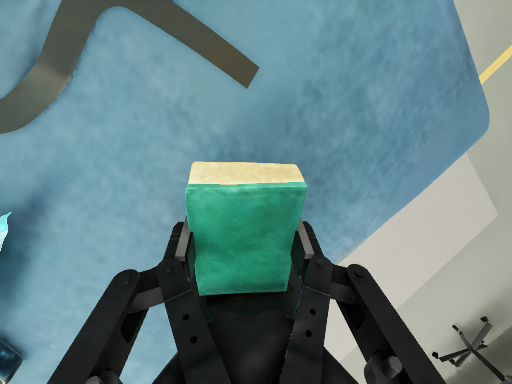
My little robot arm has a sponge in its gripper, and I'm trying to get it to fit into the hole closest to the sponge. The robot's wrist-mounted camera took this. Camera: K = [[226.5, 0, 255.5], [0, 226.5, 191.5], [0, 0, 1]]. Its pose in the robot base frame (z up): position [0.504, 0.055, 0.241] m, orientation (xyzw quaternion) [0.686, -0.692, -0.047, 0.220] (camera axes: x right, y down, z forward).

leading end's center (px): [242, 279]
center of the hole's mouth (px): [248, 284]
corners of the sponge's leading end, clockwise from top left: [202, 267], [280, 264], [286, 292], [198, 297]
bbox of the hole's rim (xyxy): [204, 267, 294, 306]
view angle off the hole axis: 46.1°
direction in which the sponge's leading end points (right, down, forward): [-0.05, 0.82, 0.57]
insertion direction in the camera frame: [-0.04, 0.93, 0.37]
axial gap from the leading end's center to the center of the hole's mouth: 3.1 mm
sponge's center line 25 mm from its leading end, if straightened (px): [243, 254]
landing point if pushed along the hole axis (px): [242, 282]

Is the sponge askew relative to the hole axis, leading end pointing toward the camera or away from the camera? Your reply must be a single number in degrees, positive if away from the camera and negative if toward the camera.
13.4

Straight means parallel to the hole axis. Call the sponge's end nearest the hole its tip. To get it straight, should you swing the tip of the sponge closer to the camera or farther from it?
closer

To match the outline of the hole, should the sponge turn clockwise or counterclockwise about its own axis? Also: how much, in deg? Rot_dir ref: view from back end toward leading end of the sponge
8.6° counterclockwise

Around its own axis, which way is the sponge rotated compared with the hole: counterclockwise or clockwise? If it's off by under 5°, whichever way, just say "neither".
clockwise

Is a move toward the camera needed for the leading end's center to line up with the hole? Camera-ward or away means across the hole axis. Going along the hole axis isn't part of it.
yes

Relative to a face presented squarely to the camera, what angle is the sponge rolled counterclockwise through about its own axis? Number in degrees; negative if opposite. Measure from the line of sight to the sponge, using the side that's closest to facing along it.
3.6

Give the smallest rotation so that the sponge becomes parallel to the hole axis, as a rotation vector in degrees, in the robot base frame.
[0, 13, -3]

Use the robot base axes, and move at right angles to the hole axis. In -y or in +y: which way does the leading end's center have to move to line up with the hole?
-y

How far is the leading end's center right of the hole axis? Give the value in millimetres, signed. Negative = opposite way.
-4.8

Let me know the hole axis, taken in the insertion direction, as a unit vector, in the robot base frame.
[-1.00, 0.00, 0.00]
